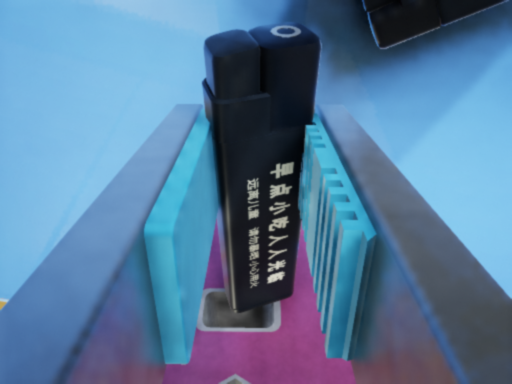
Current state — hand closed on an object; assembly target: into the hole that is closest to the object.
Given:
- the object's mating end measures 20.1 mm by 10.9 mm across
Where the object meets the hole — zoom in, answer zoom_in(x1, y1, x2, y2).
zoom_in(100, 70, 390, 360)
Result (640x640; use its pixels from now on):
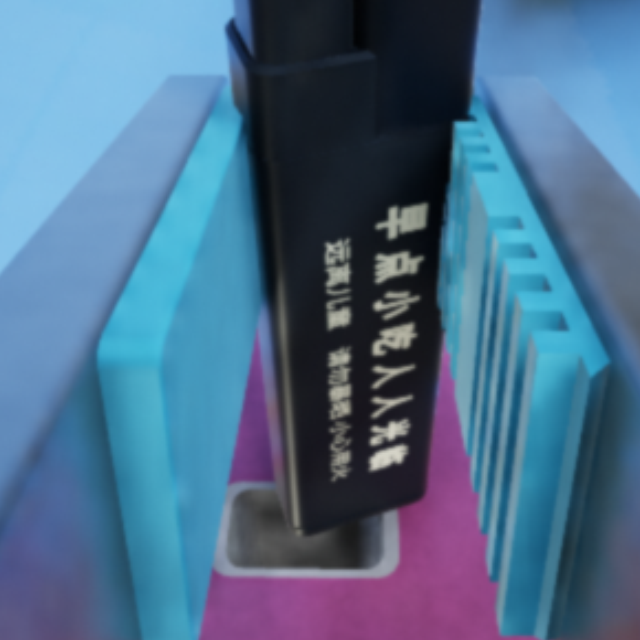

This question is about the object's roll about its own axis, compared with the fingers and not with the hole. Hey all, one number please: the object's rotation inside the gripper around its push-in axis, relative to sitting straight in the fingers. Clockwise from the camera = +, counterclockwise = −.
-19.4°

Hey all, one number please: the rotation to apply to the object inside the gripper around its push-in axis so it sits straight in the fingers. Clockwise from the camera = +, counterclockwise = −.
19.4°

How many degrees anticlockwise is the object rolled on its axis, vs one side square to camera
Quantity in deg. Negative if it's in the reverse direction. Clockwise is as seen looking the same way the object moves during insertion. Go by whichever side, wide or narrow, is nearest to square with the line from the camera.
19.4

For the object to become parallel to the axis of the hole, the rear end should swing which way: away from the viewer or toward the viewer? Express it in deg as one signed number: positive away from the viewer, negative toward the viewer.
1.0

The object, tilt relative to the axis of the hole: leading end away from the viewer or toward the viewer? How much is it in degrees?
away, 1.0 degrees

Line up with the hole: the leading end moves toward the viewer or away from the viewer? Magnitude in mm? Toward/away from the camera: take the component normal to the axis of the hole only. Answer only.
toward, 5 mm

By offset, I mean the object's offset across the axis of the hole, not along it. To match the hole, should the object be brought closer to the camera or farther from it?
Closer

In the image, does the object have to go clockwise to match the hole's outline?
Yes.

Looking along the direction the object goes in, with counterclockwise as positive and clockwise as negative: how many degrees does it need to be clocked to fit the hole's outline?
-19.7°

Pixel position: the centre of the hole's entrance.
(306, 527)

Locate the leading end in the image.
(350, 489)

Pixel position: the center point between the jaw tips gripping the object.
(351, 187)

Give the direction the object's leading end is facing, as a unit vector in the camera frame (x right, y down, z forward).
[0.01, 0.73, 0.68]

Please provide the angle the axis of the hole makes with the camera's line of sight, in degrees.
30.7 degrees

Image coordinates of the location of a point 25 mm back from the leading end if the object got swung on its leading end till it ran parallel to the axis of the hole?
(351, 372)

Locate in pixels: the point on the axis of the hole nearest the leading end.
(305, 522)

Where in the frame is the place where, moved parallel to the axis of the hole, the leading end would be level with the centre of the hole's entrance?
(350, 494)
